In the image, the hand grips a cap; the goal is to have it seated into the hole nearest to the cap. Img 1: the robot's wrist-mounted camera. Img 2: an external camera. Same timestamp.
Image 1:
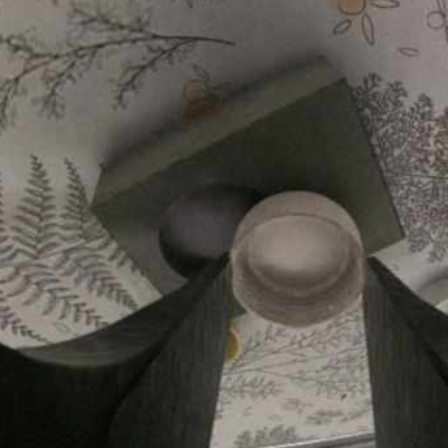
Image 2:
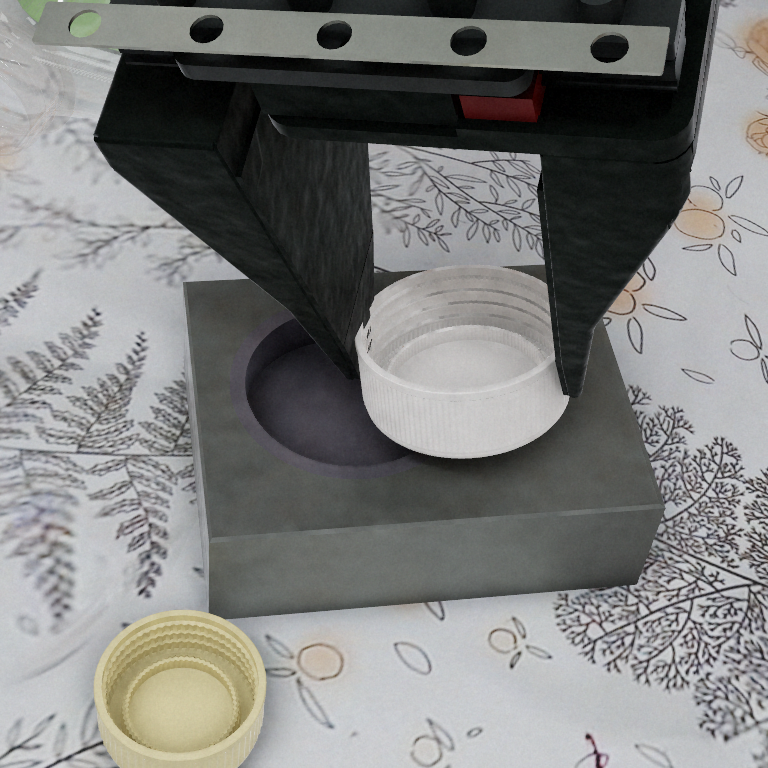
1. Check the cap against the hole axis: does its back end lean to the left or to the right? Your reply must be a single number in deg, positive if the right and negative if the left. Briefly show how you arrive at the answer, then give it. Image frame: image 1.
Leading end at (297, 247)
10 mm back along its center line: (297, 263)
If it were straight, that would be at (304, 266)
The difference has a component of 6.5 px to the left
At about 3.32 px/mm, that's 6.5 / 3.32 = 2.0 mm
Its back end leans asin(2.0 / 10) = 12° that way, so its leading end points to the right
So: -12

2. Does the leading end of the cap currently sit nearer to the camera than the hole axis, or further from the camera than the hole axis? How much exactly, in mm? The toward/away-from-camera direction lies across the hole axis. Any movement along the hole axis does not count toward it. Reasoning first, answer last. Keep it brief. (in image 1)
Image 1: leading end at (297, 247), hole at (221, 238)
Image 2: leading end at (467, 394), hole at (349, 384)
Let g be the gap along the axis, d the offset away from image 1's camera, and s the offset to the right in image 1
s ≈ 23.1 mm
In image 1 it looks 5.7 mm out along the axis: 0.59 g + 0.8 d - 0.1 s = 5.7
In image 2 it looks 0.6 mm out along the axis: 0.66 g - 0.75 d - 0.04 s = 0.6
Solving: g = 7.4 mm, d = 4.5 mm
So: 4.5 mm further

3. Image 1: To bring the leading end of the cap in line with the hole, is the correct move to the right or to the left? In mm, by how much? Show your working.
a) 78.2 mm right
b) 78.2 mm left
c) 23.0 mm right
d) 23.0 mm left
Leading end at (297, 247), hole at (221, 238)
Gap along the axis ≈ 7.4 mm
Pushed straight in, it lands at (293, 233)
Its miss has a component of 70.7 px to the right
Scale that way ≈ 3.07 px/mm
Offset = 70.7 / 3.07 = 23.0 mm
So: d

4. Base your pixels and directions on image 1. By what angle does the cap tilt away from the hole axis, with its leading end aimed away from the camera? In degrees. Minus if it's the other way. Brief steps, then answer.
Leading end at (297, 247)
10 mm back along its center line: (297, 263)
If it were straight, that would be at (304, 266)
The difference has a component of 4.2 px nearer to the camera
At about 2.51 px/mm, that's 4.2 / 2.51 = 1.7 mm
Its back end leans asin(1.7 / 10) = 10° that way, so its leading end points further from the camera
So: 10
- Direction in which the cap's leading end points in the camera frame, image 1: [0.04, -0.45, 0.89]
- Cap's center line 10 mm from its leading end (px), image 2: (464, 352)
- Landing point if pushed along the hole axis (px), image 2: (462, 419)

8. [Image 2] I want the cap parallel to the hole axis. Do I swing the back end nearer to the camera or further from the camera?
Nearer

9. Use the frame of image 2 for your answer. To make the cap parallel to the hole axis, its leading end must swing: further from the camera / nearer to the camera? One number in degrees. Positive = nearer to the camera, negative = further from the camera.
-10
